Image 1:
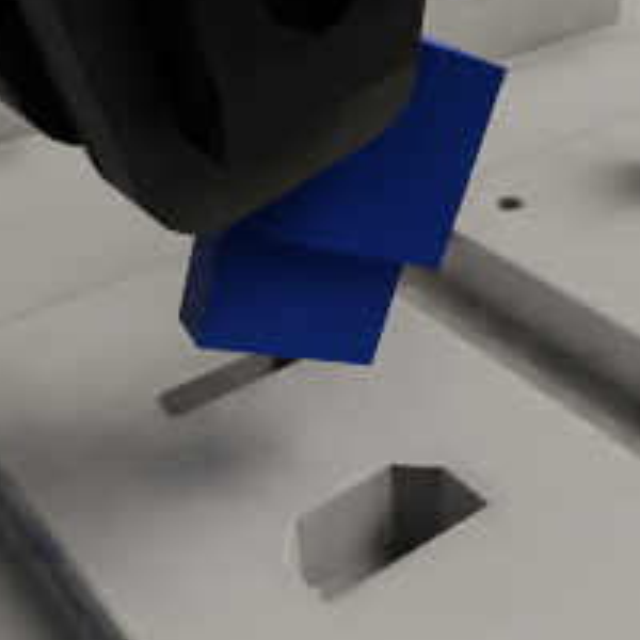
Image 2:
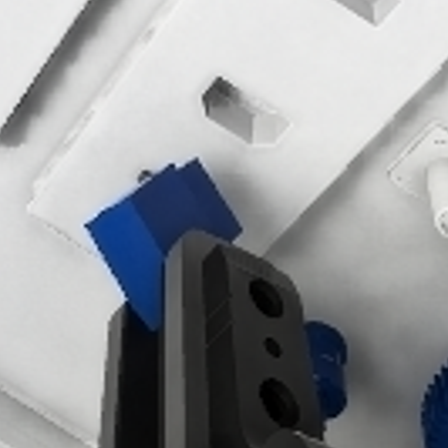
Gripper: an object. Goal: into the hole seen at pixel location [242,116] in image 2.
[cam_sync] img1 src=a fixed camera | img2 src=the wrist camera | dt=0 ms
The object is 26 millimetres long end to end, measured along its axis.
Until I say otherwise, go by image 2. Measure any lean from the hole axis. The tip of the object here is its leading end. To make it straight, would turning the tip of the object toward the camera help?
Yes

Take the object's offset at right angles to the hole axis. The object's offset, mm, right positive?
-4.7 mm

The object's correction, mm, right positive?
4.7 mm

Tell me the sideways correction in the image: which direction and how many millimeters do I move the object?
Right, 4.7 mm

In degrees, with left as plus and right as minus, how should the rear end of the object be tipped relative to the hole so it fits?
-21°

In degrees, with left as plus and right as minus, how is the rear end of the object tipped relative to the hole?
+21°

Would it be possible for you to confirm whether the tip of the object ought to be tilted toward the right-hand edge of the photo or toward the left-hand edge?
It ought to be tilted toward the left-hand edge.

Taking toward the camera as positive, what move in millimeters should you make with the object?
12.1 mm

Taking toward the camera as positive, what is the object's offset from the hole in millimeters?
-12.1 mm
